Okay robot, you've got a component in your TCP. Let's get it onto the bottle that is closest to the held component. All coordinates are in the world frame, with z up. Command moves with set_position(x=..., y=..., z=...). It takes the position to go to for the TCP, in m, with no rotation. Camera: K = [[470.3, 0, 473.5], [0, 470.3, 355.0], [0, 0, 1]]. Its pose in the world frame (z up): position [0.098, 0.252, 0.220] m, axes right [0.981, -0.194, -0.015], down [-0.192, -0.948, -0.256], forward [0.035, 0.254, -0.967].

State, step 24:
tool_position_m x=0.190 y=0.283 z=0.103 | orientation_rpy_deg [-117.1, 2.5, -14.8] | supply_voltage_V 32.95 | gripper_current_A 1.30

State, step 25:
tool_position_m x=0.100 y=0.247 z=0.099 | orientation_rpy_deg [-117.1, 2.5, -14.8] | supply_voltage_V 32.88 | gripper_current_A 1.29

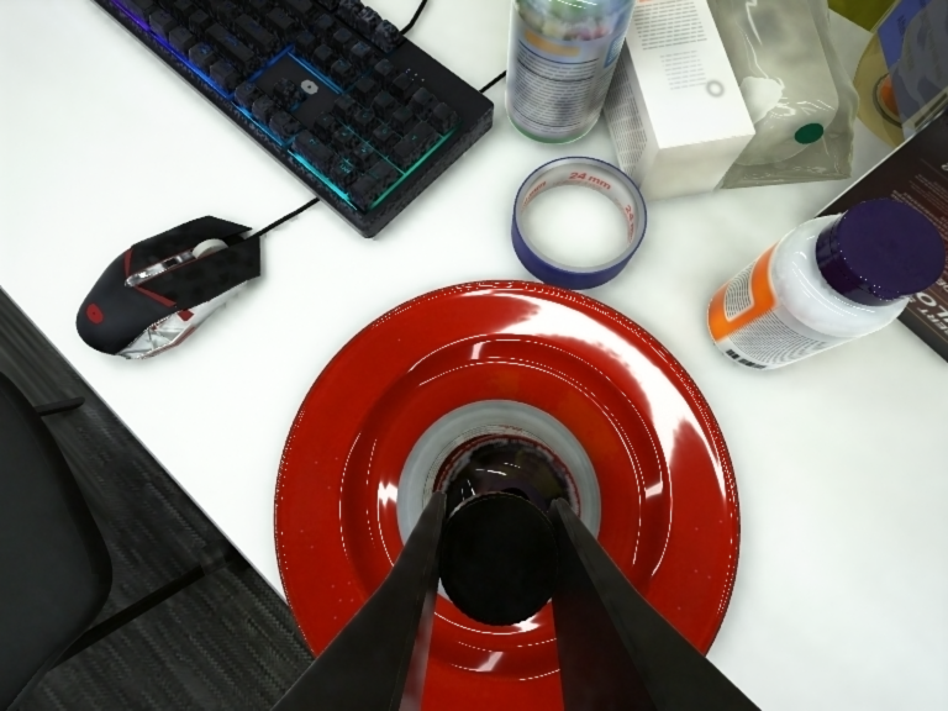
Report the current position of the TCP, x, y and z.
x=0.100 y=0.247 z=0.099
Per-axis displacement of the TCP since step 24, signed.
x=-0.090 y=-0.036 z=-0.004
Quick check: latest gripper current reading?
1.29 A
